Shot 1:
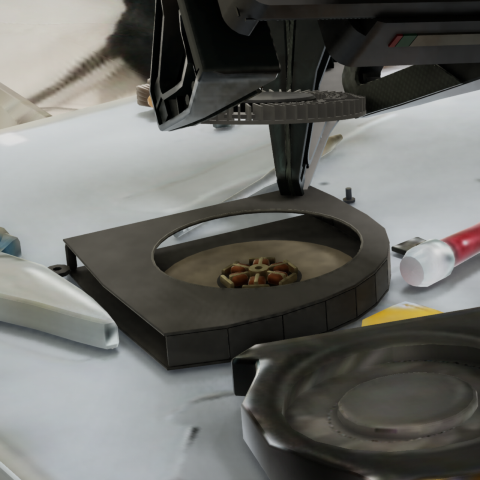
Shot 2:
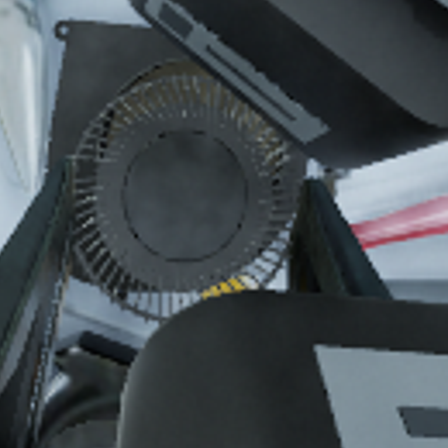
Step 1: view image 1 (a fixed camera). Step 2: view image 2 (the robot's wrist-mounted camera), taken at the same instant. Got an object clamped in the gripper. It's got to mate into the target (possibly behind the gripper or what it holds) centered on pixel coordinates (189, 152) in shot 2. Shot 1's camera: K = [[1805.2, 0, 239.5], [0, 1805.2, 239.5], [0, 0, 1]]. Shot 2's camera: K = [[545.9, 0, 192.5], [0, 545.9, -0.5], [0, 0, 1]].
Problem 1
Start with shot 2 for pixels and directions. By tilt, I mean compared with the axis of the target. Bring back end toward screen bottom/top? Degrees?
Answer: Toward screen bottom, 9°
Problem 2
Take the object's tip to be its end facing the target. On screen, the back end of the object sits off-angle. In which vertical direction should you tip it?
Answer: Down
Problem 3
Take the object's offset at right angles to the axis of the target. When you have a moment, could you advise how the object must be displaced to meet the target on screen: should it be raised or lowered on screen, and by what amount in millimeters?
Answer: Raised, 3.3 mm
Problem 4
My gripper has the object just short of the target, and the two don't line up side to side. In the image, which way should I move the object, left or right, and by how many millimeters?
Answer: Left, 2.6 mm
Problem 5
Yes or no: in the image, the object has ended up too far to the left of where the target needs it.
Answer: No
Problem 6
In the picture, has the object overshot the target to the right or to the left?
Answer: It has overshot to the right.
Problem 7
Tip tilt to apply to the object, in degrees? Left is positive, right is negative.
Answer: -9°
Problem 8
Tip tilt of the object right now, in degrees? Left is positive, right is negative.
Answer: +9°
